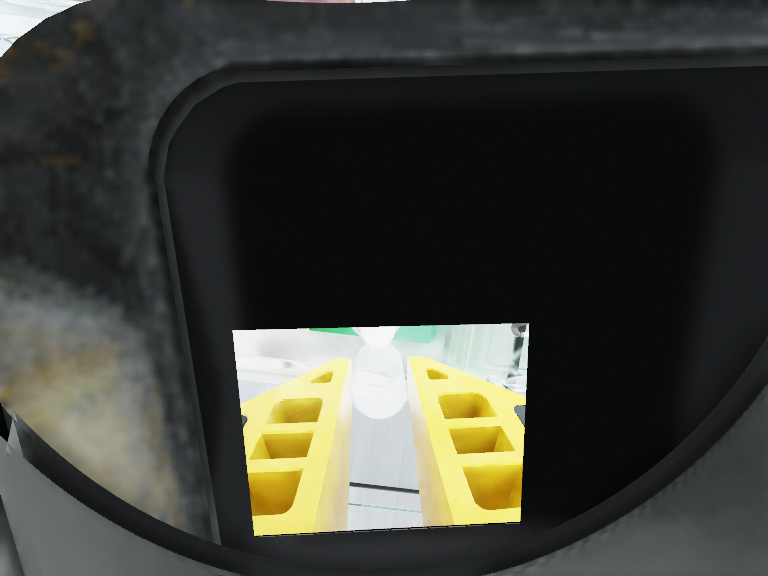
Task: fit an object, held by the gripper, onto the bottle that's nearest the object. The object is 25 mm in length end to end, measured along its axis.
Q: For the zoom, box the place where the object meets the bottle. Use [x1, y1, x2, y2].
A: [300, 270, 450, 420]
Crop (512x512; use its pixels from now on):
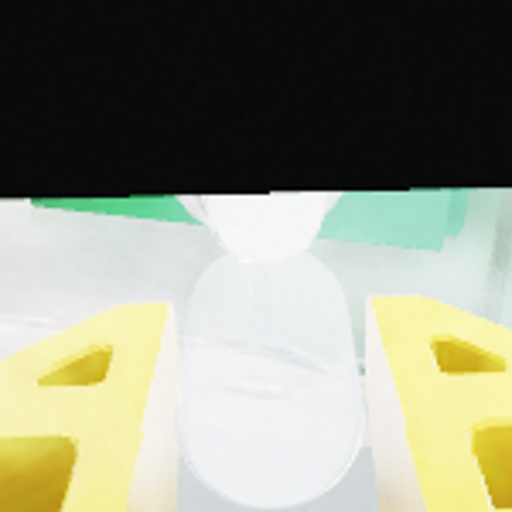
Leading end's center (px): [267, 322]
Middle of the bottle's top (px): [265, 212]
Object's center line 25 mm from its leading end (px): [269, 428]

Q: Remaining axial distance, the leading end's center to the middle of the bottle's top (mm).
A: Unclear when looking along the axis: roughly 7 to 23 mm. A look from the side would settle it.
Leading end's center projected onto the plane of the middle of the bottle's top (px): [265, 281]

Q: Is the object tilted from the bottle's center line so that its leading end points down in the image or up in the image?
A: Up

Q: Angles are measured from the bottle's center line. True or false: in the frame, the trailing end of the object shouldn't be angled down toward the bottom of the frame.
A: True

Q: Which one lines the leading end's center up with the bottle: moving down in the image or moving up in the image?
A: Up

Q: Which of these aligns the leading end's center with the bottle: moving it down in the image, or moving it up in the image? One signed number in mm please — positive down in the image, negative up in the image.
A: -7.8
